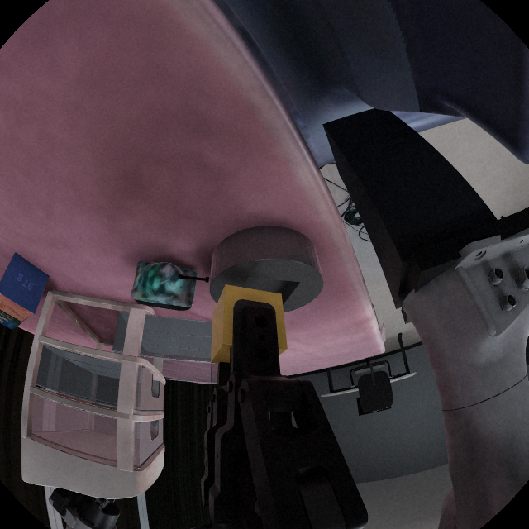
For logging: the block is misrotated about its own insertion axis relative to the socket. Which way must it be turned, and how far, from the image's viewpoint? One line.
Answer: counterclockwise 6 degrees
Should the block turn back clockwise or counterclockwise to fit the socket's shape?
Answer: counterclockwise
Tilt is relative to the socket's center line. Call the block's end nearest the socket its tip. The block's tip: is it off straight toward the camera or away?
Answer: Away, by 4°.
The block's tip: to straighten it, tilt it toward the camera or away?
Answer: Toward, by 4°.
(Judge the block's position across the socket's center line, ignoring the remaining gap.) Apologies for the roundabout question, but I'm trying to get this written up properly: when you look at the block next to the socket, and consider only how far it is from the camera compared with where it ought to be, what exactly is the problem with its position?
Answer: It's too close to the camera
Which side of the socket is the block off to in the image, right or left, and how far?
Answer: Left, 15.0 mm
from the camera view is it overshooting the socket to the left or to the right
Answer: to the left
